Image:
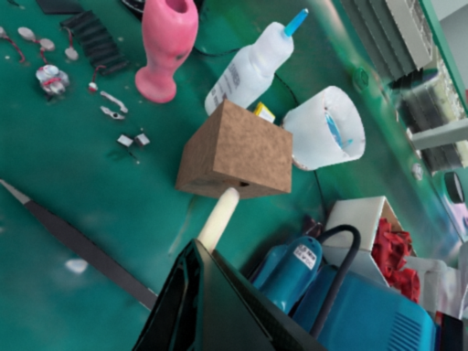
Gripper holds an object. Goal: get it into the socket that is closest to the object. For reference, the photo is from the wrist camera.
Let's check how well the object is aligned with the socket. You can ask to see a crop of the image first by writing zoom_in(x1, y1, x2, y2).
zoom_in(180, 160, 280, 260)
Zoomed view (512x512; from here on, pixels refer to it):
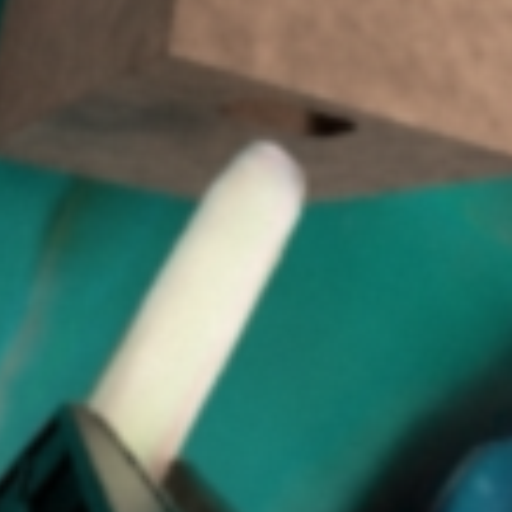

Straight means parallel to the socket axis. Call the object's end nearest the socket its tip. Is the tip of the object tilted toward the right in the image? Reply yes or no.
yes
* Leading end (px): (280,153)
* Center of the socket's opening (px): (288,118)
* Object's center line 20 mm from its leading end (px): (189,314)
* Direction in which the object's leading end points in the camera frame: [0.47, -0.81, 0.34]
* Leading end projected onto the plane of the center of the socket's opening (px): (284,118)
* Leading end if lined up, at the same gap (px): (283,153)
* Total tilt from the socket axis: 22 degrees
